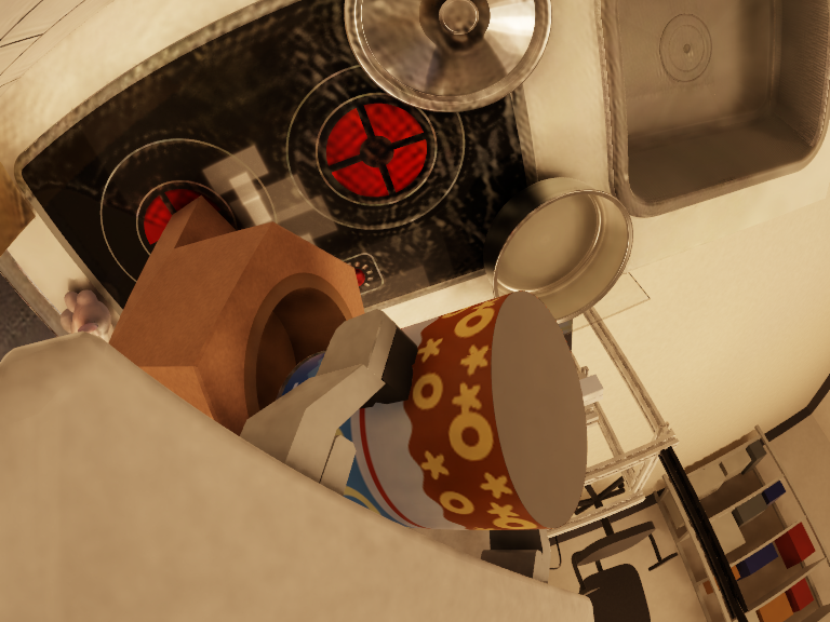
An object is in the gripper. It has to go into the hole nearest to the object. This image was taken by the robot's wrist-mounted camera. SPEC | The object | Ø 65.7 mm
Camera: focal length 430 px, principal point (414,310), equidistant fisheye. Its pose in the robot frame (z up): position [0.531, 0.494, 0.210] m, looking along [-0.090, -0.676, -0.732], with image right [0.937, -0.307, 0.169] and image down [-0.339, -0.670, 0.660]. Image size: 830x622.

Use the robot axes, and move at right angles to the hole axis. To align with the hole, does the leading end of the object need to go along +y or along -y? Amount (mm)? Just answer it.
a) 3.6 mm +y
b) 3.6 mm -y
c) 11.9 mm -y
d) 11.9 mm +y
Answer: d
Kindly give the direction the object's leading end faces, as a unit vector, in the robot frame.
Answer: [-0.87, -0.33, -0.37]
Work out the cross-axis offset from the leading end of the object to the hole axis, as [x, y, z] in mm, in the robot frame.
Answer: [6.4, 11.9, -17.0]
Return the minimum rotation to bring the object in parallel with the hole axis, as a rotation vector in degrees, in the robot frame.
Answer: [7, 3, -18]
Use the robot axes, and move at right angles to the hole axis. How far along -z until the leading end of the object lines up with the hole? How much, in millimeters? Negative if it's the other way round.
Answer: 17.0
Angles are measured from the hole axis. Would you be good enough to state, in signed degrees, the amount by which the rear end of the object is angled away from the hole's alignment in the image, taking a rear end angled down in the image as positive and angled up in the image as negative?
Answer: -7°
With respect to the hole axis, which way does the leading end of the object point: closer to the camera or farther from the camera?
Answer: farther
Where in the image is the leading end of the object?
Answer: (345,436)
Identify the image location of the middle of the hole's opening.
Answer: (316,378)
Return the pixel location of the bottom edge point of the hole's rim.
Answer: (316,470)
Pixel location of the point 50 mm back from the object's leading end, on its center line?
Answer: (458,422)
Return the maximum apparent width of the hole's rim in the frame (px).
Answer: 183 px
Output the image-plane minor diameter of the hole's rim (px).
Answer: 103 px
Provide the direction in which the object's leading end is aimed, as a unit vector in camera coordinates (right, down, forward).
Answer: [-0.77, 0.27, 0.57]
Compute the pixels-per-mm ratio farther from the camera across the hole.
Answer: 1.4
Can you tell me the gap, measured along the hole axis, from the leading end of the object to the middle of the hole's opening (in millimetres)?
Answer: 12.2 mm
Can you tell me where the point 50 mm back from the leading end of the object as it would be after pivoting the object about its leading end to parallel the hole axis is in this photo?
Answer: (478,439)
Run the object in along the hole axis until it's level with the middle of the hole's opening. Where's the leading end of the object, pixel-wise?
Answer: (317,434)
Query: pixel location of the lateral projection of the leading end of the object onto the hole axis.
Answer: (343,378)
